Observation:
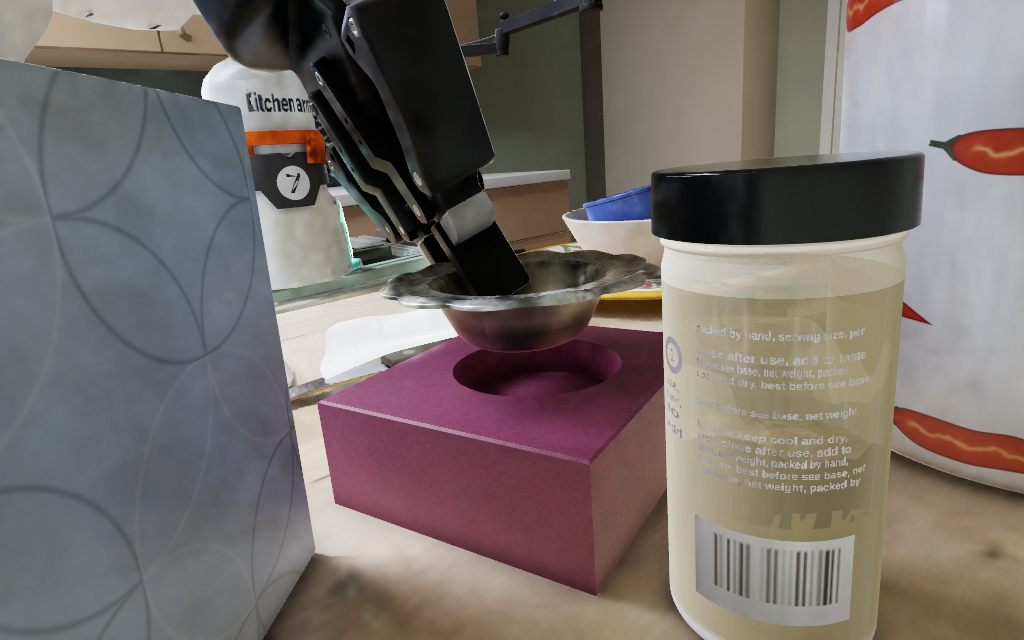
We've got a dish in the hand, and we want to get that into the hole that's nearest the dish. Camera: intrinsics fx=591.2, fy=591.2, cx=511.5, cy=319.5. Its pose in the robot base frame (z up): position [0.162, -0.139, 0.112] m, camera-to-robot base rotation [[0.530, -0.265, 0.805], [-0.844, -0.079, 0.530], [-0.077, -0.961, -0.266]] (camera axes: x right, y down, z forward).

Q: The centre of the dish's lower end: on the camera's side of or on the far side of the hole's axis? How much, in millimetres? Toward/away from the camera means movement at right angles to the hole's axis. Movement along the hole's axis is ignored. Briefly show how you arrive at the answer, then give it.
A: Lower end at [523, 337], hole at [536, 363]
Gap along the axis ≈ 11.5 mm
Pushed straight in, it lands at [526, 368]
Its miss has a component of 3.7 px towards the camera
Scale that way ≈ 0.95 px/mm
Offset = 3.7 / 0.95 = 3.9 mm
Final answer: 3.9 mm to the camera's side
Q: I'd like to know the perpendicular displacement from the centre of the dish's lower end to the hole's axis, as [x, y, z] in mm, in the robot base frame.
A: [5.4, -1.2, 0.0]
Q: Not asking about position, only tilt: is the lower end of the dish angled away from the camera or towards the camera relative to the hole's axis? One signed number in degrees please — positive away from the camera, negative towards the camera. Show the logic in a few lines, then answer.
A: Lower end at [523, 337]
20 mm back along its center line: [519, 282]
If it were straight, that would be at [519, 282]
The difference has a component of 0.2 px away from the camera
At about 0.6 px/mm, that's 0.2 / 0.6 = 0.3 mm
Its top leans asin(0.3 / 20) = 1° that way, so its lower end points towards the camera
Final answer: -1
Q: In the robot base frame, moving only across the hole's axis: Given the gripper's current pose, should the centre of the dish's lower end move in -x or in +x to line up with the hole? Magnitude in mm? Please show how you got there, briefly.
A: Move right ≈ 3.8 mm, along [0.53, -0.85, 0.00]
Move away from the camera ≈ 4.0 mm, along [0.85, 0.53, 0.00]
x: 3.8 × 0.53 + 4.0 × 0.85 = 5.4 mm
Final answer: 5.4 mm +x
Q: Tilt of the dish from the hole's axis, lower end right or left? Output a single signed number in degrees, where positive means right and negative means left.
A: 0
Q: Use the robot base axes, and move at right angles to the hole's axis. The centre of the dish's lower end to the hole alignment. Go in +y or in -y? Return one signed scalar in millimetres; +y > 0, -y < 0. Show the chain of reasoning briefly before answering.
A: Move right ≈ 3.8 mm, along [0.53, -0.85, 0.00]
Move away from the camera ≈ 4.0 mm, along [0.85, 0.53, 0.00]
y: 3.8 × -0.85 + 4.0 × 0.53 = -1.1 mm
Final answer: -1.1
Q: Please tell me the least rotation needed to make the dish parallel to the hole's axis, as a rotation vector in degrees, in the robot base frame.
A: [1, 0, 0]
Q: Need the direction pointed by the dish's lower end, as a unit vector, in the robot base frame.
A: [-0.01, -0.01, -1.00]
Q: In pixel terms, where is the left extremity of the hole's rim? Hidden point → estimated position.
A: [452, 369]
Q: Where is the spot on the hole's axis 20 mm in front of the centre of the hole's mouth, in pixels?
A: [532, 310]
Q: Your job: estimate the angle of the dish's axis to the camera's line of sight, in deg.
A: 74
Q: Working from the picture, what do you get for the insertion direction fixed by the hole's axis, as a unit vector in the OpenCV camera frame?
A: [0.08, 0.96, 0.27]
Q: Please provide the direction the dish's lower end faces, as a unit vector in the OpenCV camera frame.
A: [0.08, 0.96, 0.25]
